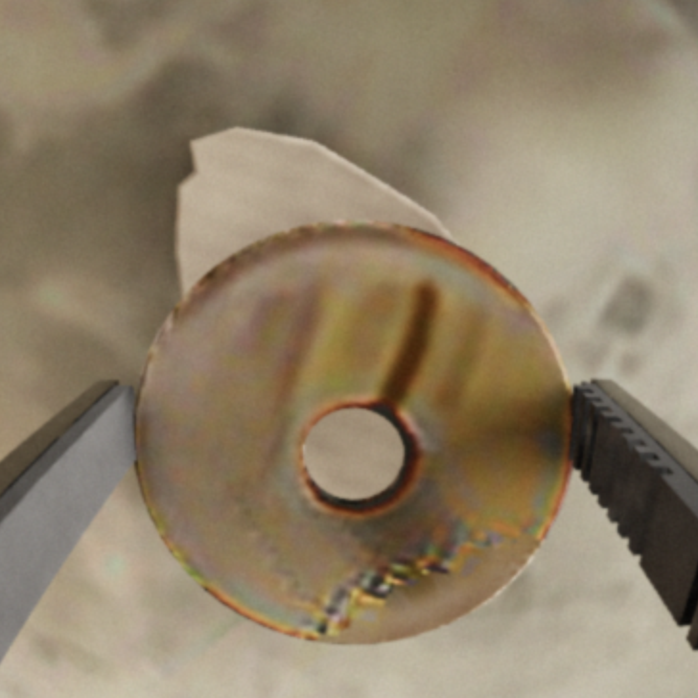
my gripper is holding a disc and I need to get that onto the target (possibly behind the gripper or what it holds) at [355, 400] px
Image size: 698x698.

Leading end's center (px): (353, 453)
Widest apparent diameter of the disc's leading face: 435 px
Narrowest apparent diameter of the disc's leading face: 414 px
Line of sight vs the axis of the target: 14°
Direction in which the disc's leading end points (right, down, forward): [-0.05, -0.33, 0.94]
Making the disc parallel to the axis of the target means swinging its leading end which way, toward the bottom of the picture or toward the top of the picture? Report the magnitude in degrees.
0°
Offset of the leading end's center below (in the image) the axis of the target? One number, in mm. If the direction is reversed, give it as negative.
-4.3
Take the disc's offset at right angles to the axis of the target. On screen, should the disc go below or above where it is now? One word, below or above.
below
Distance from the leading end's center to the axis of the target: 4.4 mm
